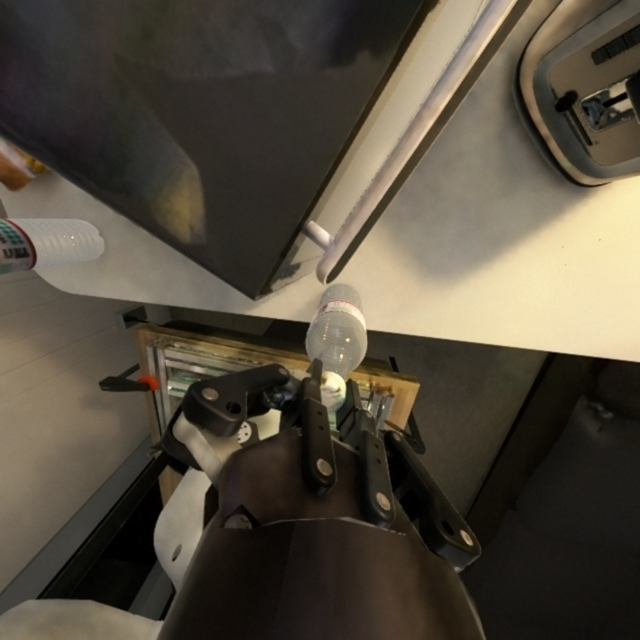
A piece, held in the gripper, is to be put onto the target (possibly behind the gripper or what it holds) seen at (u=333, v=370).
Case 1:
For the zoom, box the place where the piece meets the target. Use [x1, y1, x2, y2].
[290, 340, 390, 440]
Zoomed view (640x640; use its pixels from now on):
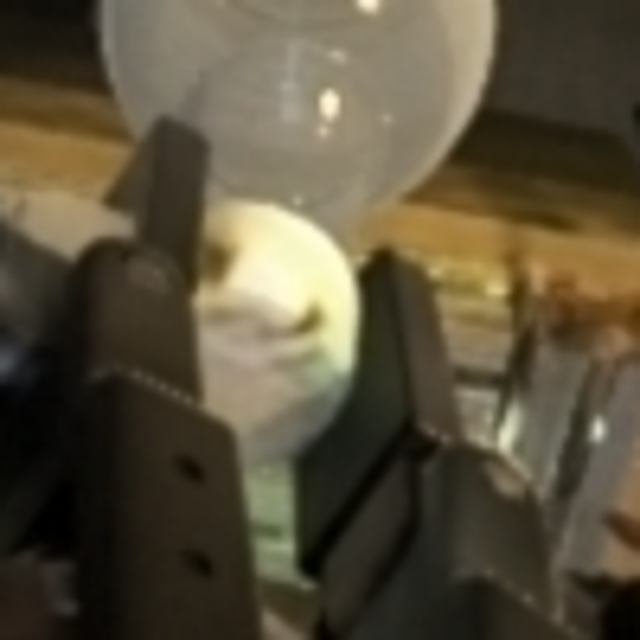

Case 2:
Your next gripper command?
Shift the piece 3 mm right and 2 mm to the far side. Then guide it straight on.

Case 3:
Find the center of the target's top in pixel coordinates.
(276,192)

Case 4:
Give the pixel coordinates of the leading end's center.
(239,300)

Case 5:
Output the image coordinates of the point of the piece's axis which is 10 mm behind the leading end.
(230,355)

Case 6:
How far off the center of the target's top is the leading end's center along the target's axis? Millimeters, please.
26 mm

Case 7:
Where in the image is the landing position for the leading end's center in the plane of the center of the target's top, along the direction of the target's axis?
(257,175)

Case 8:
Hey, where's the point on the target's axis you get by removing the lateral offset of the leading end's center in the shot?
(261,318)

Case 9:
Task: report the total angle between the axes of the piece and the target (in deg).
1
